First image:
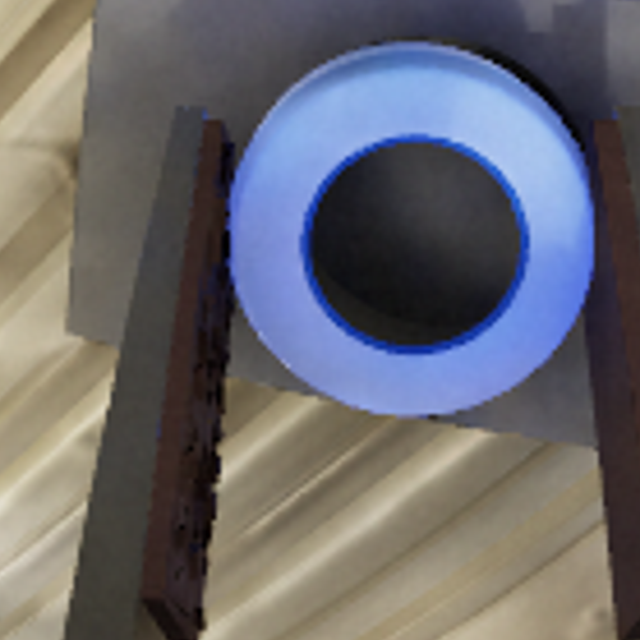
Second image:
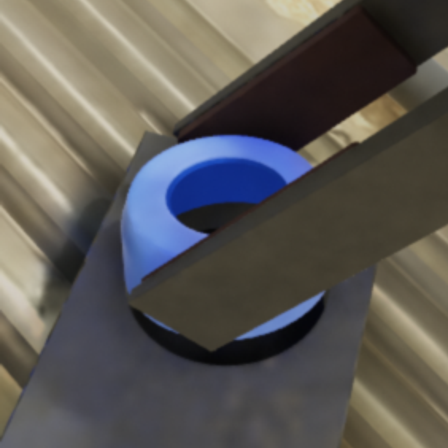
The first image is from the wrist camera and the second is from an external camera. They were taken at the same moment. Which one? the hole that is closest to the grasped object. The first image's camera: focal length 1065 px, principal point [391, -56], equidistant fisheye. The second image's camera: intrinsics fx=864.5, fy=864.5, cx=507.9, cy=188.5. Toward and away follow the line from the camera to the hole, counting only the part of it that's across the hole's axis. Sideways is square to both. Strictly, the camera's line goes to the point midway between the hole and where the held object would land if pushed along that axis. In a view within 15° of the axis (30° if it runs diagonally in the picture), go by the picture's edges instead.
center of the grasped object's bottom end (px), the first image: [409, 215]
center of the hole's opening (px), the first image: [426, 202]
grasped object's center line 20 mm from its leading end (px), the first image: [414, 246]
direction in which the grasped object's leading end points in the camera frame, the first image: [-0.01, 0.09, 1.00]
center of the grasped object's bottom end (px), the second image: [232, 263]
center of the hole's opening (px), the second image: [231, 276]
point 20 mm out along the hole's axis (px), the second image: [235, 227]
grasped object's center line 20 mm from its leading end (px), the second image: [229, 197]
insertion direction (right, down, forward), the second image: [-0.28, 0.60, 0.75]
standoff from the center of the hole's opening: 7.3 mm
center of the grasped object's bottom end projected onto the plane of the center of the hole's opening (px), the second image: [230, 280]
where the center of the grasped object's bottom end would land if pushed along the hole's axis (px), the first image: [417, 201]
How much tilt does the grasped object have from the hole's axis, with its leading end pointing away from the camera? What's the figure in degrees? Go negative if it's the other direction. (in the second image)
-11
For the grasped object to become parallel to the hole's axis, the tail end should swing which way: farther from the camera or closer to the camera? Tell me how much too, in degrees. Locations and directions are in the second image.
closer, 11 degrees
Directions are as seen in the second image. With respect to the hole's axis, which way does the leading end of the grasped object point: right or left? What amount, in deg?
right, 5 degrees
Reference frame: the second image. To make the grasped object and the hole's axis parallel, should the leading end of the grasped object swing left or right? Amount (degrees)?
left, 5 degrees
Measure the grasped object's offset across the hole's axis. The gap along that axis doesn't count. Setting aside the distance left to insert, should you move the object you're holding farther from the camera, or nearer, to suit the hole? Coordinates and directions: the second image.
Farther
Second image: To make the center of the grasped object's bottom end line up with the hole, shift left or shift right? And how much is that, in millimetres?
right, 0.1 mm
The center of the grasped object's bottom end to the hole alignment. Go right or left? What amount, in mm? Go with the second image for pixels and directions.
right, 0.1 mm
